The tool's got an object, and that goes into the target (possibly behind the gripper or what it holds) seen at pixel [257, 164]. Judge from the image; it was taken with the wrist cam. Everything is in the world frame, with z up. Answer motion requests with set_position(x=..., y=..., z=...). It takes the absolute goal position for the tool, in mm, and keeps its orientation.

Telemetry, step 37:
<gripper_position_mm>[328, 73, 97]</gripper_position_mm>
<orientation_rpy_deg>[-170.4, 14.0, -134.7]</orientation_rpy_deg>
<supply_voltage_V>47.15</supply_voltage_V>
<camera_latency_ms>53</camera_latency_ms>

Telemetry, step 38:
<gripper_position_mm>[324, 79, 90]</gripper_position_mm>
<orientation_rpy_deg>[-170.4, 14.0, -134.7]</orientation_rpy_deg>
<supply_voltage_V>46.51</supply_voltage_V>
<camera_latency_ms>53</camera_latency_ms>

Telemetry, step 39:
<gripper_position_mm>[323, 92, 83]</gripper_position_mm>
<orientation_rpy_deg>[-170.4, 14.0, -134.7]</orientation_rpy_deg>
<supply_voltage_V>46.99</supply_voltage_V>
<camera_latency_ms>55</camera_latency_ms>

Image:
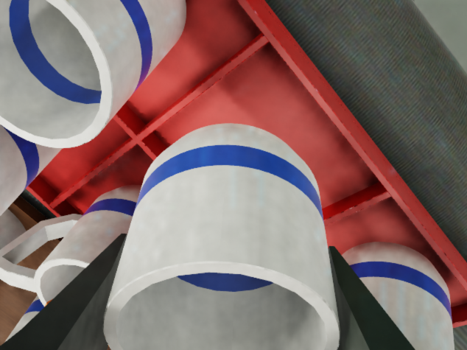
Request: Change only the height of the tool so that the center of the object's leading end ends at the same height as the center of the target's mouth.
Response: set_position(x=323, y=92, z=44)
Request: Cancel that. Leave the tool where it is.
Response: set_position(x=323, y=92, z=83)
